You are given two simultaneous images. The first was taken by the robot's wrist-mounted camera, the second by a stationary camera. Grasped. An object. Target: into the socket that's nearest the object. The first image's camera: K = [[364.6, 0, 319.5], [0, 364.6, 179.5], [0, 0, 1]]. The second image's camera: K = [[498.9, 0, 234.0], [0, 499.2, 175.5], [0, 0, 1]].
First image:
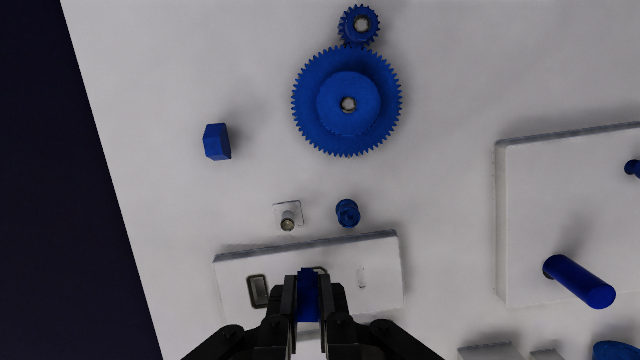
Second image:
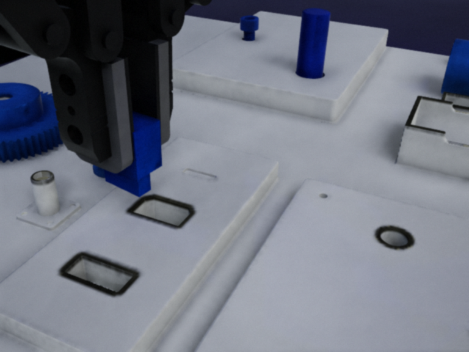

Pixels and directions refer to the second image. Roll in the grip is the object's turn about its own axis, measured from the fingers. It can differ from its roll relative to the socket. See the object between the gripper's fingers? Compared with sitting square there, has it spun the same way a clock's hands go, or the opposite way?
It has spun the same way as a clock's hands, by 3°.

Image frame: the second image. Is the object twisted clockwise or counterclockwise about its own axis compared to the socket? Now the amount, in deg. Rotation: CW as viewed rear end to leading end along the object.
Clockwise, 10°

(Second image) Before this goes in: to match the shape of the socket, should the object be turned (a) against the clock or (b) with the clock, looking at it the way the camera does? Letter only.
a
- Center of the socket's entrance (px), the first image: (317, 283)
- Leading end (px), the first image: (307, 280)
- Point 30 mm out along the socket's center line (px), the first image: (318, 312)
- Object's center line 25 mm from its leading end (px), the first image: (307, 304)
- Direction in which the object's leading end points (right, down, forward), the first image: [-0.05, -0.25, 0.97]
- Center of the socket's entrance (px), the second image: (162, 209)
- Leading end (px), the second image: (130, 184)
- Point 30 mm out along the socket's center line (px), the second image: (158, 137)
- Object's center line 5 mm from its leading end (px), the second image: (128, 172)
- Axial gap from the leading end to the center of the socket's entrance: 11 mm
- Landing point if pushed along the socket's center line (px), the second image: (132, 210)
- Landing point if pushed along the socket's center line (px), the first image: (306, 270)
